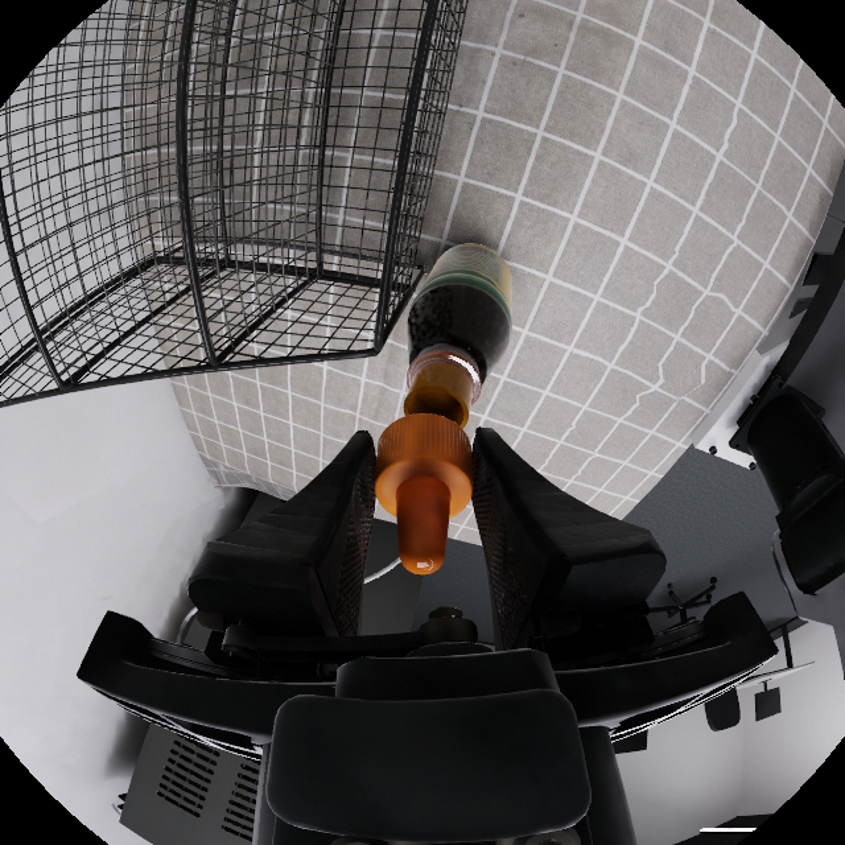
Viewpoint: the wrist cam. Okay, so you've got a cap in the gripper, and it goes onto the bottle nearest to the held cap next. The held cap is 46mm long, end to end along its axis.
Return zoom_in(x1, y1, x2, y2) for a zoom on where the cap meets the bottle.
zoom_in(290, 330, 560, 600)
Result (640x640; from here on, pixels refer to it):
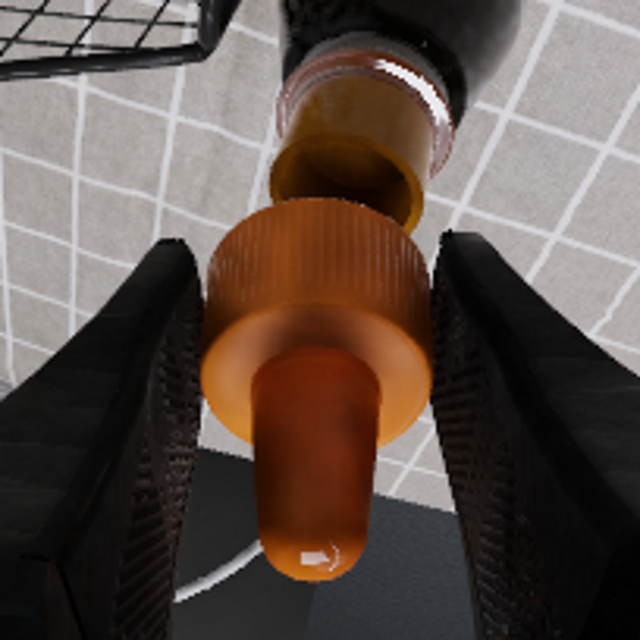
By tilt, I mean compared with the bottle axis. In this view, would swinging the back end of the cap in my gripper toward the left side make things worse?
No
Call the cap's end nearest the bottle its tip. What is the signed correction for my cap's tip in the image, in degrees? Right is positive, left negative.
8.8°
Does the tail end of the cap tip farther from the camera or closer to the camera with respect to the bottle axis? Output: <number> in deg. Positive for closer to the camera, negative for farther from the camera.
9.4
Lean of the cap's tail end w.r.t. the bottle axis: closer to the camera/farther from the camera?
closer
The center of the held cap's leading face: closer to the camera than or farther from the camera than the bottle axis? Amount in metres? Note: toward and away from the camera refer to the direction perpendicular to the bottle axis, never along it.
0.000 m
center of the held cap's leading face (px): (317, 289)
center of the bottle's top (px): (344, 196)
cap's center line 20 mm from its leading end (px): (314, 391)
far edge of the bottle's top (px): (330, 250)
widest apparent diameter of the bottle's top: 158 px
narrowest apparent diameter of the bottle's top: 117 px
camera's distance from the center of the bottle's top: 13.6 cm
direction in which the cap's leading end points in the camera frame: [0.02, -0.58, 0.82]
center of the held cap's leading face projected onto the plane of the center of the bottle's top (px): (343, 197)
